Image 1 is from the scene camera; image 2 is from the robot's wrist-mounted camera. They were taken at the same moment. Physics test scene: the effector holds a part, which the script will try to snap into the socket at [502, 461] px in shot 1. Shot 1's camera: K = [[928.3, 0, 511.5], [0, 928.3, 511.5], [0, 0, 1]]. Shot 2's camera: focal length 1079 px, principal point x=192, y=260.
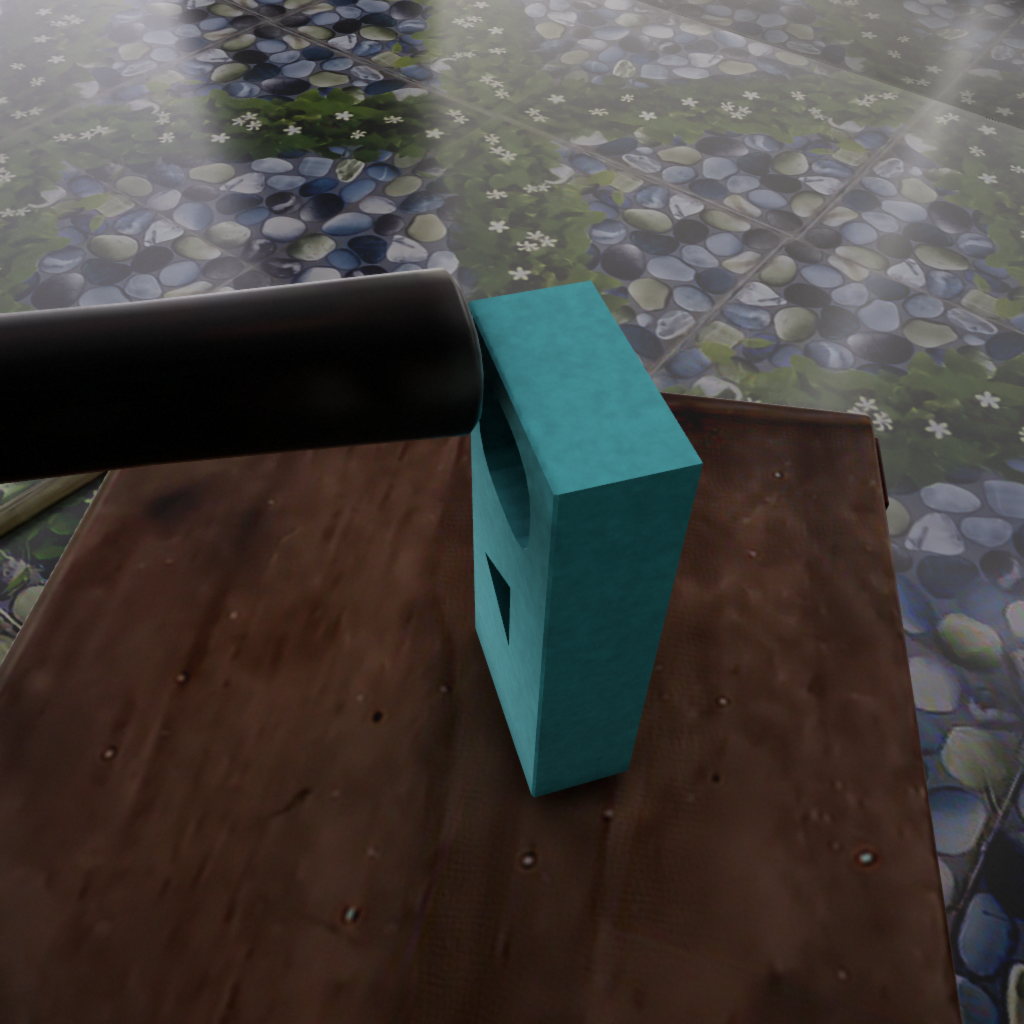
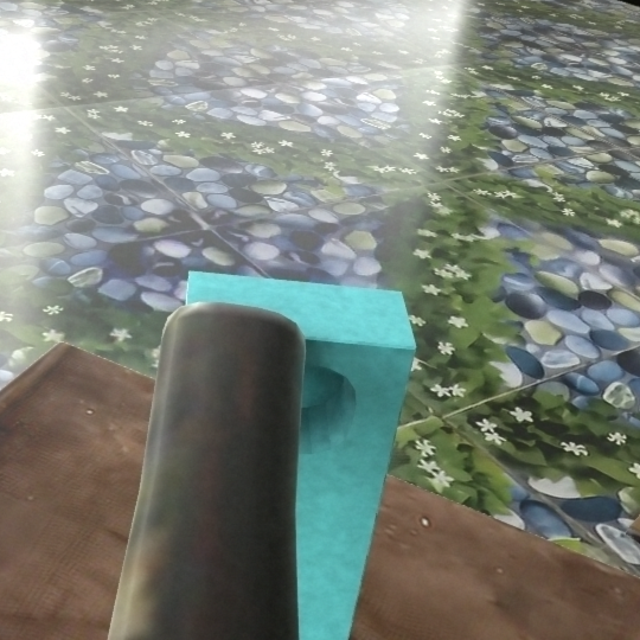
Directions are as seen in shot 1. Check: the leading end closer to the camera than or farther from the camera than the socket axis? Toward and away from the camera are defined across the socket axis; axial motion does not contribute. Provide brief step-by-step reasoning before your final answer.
Shot 1: leading end at x=466, y=349, socket at x=502, y=461
Shot 2: leading end at x=232, y=347, socket at x=281, y=408
Let g be the gap along the axis, d the offset away from shot 1's camera, and s the offset downward in shot 1
s ≈ -19.9 mm
In shot 1 it looks 2.1 mm out along the axis: 0.98 g + 0.21 d + 0.01 s = 2.1
In shot 2 it looks -9.0 mm across the axis (right is positive): -0.84 d + 0.54 s = -9.0
Solving: g = 2.8 mm, d = -2.1 mm
Answer: closer
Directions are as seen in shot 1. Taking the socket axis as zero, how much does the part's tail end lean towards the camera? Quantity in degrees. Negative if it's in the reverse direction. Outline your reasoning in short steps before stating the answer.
Leading end at x=466, y=349
50 mm back along its center line: x=156, y=381
If it were straight, that would be at x=160, y=405
The difference has a component of 0.3 px farther from the camera
At about 0.98 px/mm, that's 0.3 / 0.98 = 0.3 mm
Its tail end leans asin(0.3 / 50) = 0° that way
Answer: 0
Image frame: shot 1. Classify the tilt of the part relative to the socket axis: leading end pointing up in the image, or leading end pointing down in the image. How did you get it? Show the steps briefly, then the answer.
Leading end at x=466, y=349
50 mm back along its center line: x=156, y=381
If it were straight, that would be at x=160, y=405
The difference has a component of 23.9 px up in the image
At about 6.45 px/mm, that's 23.9 / 6.45 = 3.7 mm
Its tail end leans asin(3.7 / 50) = 4° that way, so its leading end points down in the image
Answer: down
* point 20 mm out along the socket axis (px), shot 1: x=389, y=485
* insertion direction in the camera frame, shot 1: [0.96, -0.21, 0.20]
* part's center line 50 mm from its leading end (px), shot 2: x=217, y=503
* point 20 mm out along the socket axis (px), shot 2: x=285, y=469
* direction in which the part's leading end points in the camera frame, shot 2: [0.08, -0.43, 0.90]
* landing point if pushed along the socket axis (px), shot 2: x=232, y=339
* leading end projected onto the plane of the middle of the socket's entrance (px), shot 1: x=482, y=346
